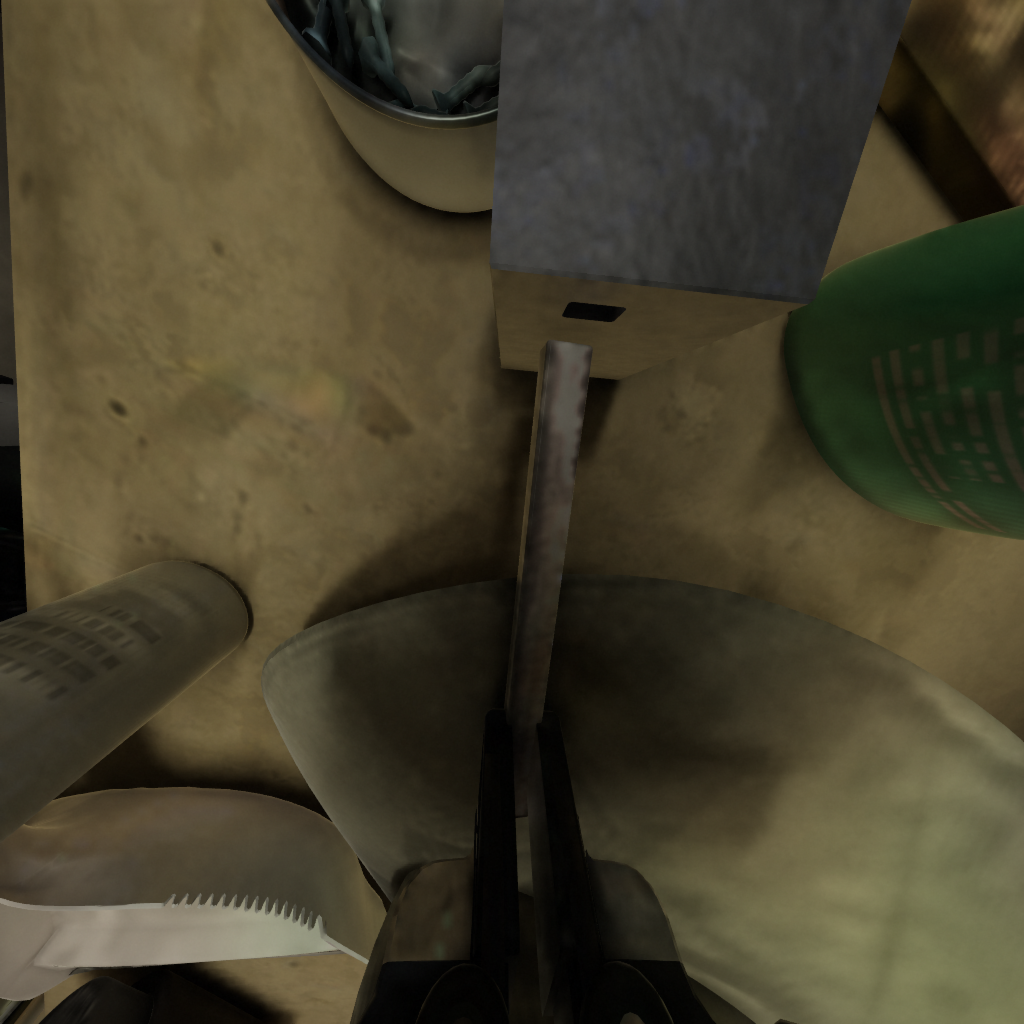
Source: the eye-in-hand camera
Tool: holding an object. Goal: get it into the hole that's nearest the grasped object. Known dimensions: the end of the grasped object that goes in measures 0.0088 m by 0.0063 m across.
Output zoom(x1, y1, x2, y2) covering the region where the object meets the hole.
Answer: zoom(420, 240, 720, 540)
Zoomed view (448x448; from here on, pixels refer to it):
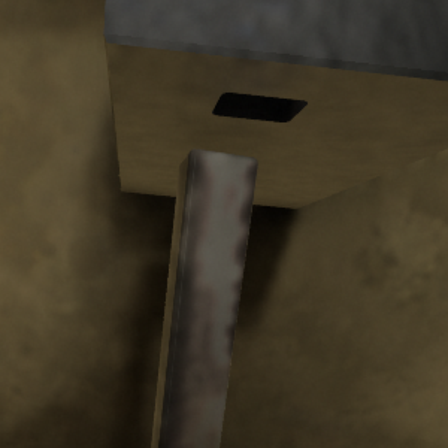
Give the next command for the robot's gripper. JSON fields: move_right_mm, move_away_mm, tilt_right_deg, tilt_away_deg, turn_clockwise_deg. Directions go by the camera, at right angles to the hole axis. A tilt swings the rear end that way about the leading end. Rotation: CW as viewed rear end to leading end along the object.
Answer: {"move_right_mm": 3.9, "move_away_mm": -1.5, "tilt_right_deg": 0, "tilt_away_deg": 3, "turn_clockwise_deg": -7}
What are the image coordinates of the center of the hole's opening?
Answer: [257, 108]
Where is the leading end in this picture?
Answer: [218, 158]
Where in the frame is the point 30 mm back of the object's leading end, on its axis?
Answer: [190, 391]
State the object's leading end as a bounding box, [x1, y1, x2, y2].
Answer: [178, 145, 261, 170]
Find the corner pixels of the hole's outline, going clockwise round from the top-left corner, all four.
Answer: [222, 91], [310, 101], [287, 123], [210, 114]
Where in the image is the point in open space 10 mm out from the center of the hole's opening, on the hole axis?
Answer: [244, 200]
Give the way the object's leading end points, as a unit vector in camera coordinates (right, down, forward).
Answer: [0.09, -0.97, -0.23]
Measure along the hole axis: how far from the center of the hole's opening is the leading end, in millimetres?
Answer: 5.2 mm
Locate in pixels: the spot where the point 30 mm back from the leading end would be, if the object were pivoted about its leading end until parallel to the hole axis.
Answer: [189, 388]
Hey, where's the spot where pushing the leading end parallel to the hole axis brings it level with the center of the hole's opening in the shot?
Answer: [224, 112]
